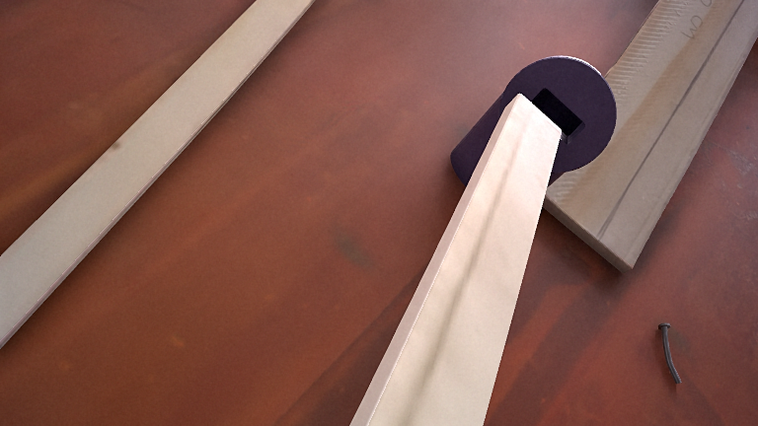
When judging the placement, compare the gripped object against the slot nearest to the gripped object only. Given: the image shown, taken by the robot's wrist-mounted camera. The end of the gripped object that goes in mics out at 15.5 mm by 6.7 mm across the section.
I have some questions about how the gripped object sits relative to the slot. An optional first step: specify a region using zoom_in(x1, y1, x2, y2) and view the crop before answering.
zoom_in(450, 40, 600, 190)
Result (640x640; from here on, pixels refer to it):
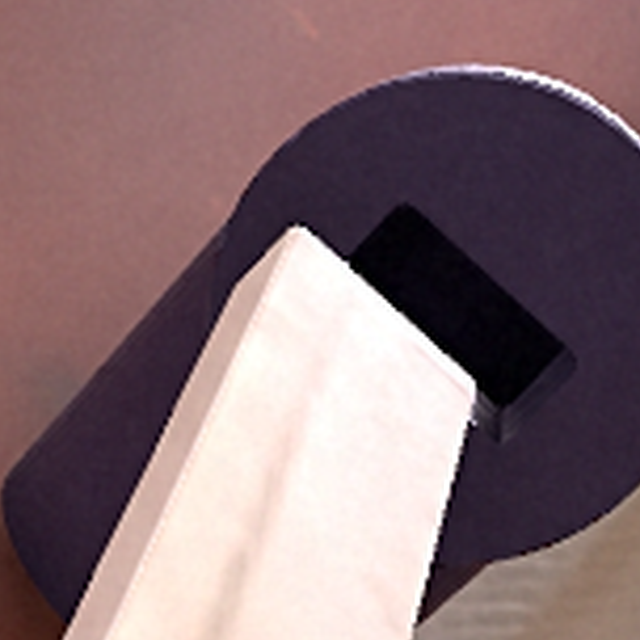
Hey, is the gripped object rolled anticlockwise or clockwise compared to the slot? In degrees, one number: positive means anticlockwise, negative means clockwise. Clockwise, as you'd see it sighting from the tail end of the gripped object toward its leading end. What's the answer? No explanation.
-1
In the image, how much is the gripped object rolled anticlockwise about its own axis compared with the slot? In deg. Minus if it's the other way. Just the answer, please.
-1
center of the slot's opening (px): (452, 323)
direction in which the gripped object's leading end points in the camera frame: [0.29, -0.40, 0.87]
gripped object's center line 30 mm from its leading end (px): (294, 501)
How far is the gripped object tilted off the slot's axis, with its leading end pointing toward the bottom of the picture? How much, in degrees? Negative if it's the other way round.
-12
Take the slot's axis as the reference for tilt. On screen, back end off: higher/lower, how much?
Lower, 12°
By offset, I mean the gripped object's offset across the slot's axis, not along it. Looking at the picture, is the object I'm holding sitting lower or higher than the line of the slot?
higher
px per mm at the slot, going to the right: 15.0
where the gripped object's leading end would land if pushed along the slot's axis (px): (372, 304)
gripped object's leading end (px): (355, 336)
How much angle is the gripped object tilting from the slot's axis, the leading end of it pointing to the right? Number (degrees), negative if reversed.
+3
